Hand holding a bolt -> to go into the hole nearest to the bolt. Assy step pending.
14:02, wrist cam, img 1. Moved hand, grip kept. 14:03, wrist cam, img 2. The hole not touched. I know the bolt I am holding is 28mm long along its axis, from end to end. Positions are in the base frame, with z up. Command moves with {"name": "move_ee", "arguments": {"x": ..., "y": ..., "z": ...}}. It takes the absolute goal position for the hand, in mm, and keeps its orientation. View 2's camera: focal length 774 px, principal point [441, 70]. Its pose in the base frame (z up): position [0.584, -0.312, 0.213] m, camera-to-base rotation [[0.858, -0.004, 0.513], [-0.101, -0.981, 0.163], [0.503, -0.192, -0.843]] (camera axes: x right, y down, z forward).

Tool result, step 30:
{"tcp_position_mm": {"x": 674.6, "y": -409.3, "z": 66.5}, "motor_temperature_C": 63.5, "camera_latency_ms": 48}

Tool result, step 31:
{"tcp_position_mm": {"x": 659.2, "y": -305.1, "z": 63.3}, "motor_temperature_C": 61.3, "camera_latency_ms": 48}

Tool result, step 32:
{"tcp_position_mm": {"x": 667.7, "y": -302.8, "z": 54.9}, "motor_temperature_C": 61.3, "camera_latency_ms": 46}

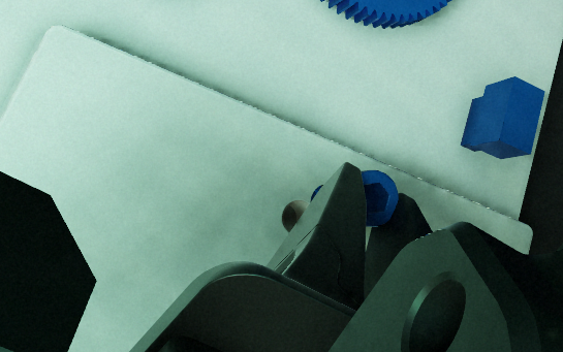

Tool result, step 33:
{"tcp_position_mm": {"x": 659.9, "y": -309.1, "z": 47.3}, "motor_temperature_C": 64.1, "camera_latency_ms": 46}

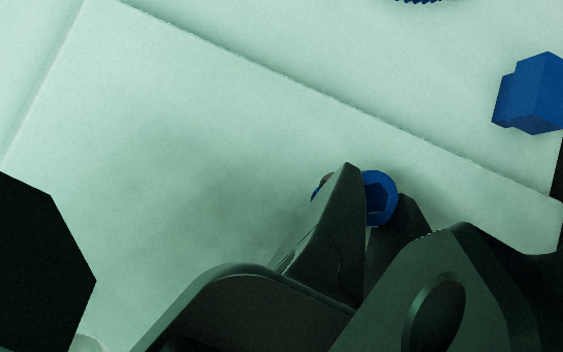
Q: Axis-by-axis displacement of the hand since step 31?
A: {"x": 0.7, "y": -4.0, "z": -16.0}

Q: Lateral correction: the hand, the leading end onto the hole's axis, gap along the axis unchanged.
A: {"name": "move_ee", "arguments": {"x": 665.2, "y": -306.4, "z": 47.3}}
